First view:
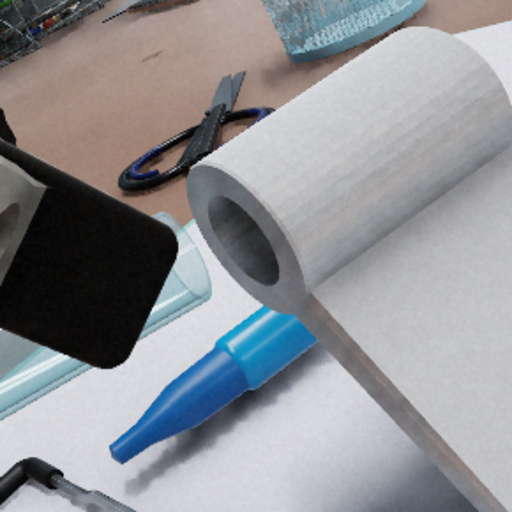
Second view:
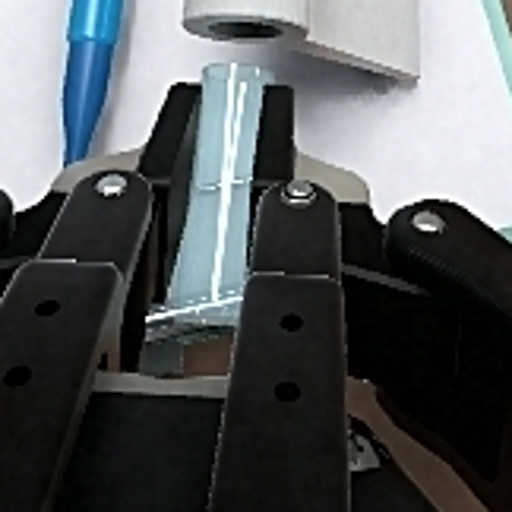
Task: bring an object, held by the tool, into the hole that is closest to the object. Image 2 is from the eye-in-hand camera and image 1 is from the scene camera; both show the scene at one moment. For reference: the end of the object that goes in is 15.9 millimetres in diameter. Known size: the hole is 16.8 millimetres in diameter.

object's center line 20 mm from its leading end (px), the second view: (227, 175)
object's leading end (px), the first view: (182, 256)
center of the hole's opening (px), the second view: (245, 30)
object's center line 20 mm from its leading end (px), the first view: (70, 318)
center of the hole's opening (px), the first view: (242, 241)
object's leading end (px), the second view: (238, 73)
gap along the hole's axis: 9.9 mm
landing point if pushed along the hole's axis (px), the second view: (242, 27)
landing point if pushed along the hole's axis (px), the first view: (231, 222)
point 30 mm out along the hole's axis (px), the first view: (87, 348)
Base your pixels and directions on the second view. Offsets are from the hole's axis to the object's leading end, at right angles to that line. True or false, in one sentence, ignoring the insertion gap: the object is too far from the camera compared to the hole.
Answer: False, it is not too far from the camera.
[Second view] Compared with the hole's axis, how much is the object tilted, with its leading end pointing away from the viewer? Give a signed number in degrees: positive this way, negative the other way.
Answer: +5
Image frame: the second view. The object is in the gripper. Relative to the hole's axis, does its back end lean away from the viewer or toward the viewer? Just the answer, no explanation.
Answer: toward
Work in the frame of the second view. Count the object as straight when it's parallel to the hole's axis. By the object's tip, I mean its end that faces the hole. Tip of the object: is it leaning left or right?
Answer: Right.
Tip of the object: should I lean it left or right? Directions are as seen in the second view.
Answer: Left.
